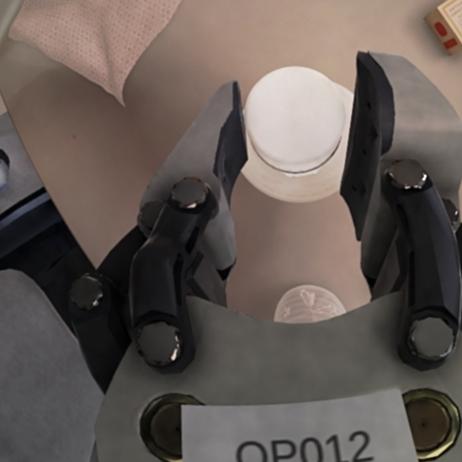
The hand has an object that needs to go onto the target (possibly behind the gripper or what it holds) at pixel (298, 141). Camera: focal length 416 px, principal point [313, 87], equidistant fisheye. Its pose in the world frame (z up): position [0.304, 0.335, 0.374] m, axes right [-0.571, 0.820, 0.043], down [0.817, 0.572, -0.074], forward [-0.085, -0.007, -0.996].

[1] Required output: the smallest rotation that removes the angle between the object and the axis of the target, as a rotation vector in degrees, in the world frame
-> [-9, 10, 0]
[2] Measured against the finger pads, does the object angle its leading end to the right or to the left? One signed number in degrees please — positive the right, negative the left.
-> 0
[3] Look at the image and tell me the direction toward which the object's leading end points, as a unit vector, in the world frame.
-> [0.18, 0.15, -0.97]
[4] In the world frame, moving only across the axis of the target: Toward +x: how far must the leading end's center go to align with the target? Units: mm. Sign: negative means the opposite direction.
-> +4
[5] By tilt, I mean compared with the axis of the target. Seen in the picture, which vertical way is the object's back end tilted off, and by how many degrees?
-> Up, 13°
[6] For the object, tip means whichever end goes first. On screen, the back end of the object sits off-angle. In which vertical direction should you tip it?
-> Down
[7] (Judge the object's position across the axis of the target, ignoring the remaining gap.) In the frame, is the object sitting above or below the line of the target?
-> Above
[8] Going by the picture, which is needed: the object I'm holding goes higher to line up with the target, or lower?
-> lower
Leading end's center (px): [295, 127]
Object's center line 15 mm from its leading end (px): [294, 117]
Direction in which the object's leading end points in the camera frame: [-0.02, 0.30, 0.95]
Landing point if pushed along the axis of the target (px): [295, 127]
